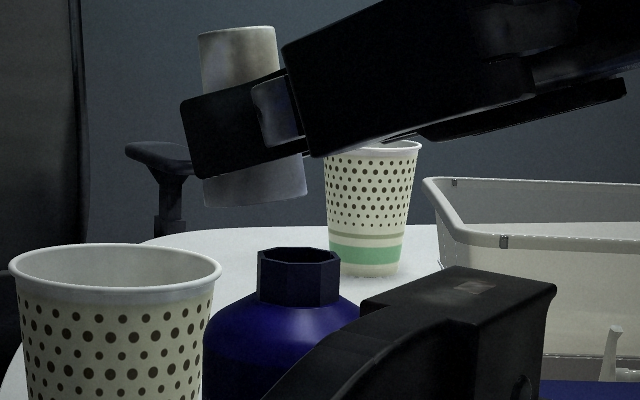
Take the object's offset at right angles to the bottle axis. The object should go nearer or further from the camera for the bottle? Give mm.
Nearer, 7.5 mm.

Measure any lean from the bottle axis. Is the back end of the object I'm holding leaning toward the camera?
No.

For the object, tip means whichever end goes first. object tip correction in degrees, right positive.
-9

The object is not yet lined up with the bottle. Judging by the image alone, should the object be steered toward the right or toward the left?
Toward the right
